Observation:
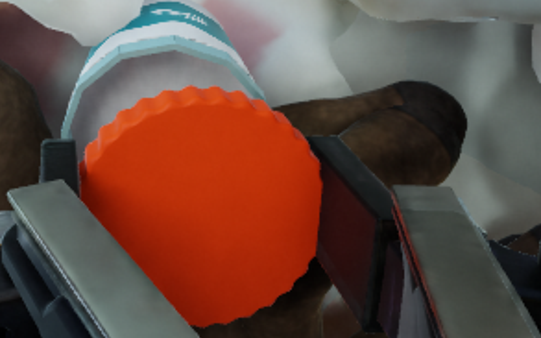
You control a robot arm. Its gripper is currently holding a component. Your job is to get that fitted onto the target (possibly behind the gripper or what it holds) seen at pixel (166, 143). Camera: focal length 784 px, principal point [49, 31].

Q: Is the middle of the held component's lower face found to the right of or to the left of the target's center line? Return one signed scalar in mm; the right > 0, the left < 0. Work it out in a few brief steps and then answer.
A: Leading end at [193, 200], target at [166, 143]
Gap along the axis ≈ 9.1 mm
Pushed straight on, it lands at [190, 178]
Its miss has a component of 21.1 px to the right
Scale that way ≈ 4.63 px/mm
Offset = 21.1 / 4.63 = 4.6 mm
Answer: 4.6

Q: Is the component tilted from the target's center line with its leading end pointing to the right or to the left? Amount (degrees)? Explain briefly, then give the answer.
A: Leading end at [193, 200]
10 mm back along its center line: [202, 225]
If it were straight, that would be at [196, 227]
The difference has a component of 6.3 px to the right
At about 5.16 px/mm, that's 6.3 / 5.16 = 1.2 mm
Its tail end leans asin(1.2 / 10) = 7° that way, so its leading end points to the left
Answer: left, 7 degrees

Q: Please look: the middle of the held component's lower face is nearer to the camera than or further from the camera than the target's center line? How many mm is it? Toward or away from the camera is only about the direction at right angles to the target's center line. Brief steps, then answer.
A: Leading end at [193, 200], target at [166, 143]
Gap along the axis ≈ 9.1 mm
Pushed straight on, it lands at [190, 178]
Its miss has a component of 37.1 px further from the camera
Scale that way ≈ 4.1 px/mm
Offset = 37.1 / 4.1 = 9.0 mm
Answer: further, 9.0 mm
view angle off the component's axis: 30 degrees
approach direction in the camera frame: [0.11, -0.32, 0.94]
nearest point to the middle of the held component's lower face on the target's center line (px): [167, 163]
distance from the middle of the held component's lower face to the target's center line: 10.1 mm
